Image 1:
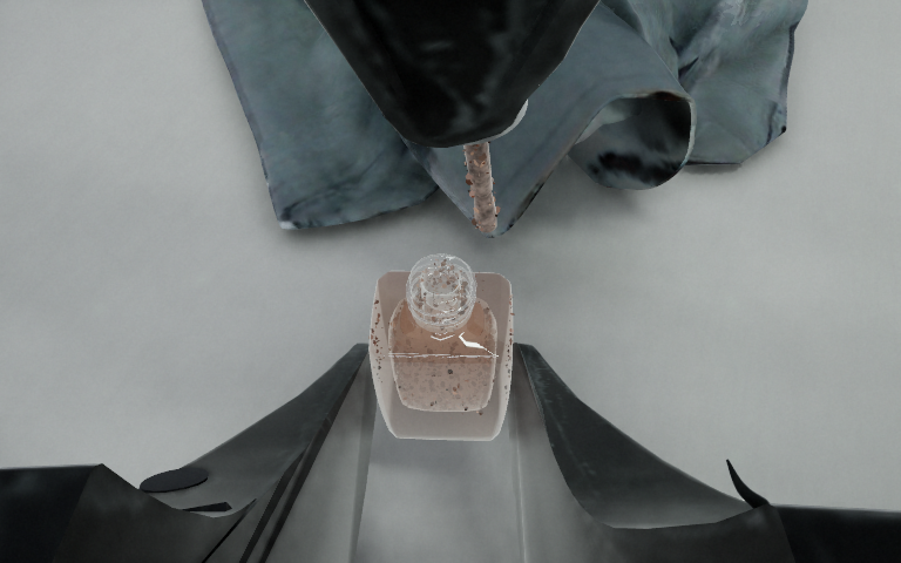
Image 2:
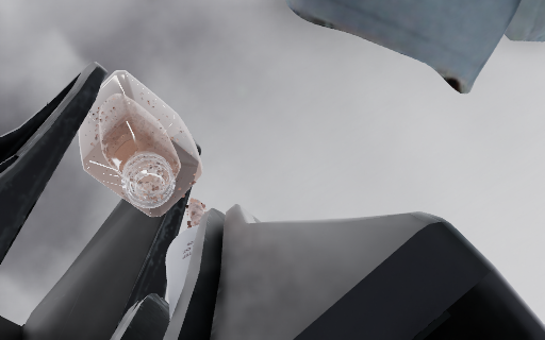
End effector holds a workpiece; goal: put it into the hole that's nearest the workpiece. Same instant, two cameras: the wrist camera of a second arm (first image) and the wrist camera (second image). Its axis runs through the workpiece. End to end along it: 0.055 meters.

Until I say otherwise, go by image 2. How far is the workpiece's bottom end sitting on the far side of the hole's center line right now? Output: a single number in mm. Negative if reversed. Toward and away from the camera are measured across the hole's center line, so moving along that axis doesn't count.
3.5

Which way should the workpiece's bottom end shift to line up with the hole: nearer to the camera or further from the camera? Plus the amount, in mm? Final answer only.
Nearer, 3.5 mm
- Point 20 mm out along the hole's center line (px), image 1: [439, 194]

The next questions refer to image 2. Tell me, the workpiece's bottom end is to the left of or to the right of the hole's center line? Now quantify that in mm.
Right, 8.0 mm
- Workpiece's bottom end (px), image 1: [485, 226]
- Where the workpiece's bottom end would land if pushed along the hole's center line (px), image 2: [187, 189]
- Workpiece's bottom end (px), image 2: [194, 203]
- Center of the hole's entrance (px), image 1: [440, 277]

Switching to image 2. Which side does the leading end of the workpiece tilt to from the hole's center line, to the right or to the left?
Right

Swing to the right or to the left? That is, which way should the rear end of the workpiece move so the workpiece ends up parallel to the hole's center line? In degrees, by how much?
Right, 5.4 degrees
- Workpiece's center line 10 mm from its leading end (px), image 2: [197, 222]
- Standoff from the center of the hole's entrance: 7.2 mm
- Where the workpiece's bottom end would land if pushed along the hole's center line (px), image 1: [483, 254]
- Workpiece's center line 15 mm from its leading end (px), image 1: [476, 160]

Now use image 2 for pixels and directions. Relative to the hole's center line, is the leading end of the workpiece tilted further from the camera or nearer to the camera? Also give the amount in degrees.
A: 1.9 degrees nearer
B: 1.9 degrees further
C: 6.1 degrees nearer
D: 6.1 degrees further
D

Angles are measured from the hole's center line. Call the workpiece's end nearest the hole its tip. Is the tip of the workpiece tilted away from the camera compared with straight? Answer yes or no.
yes
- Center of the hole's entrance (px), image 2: [150, 188]
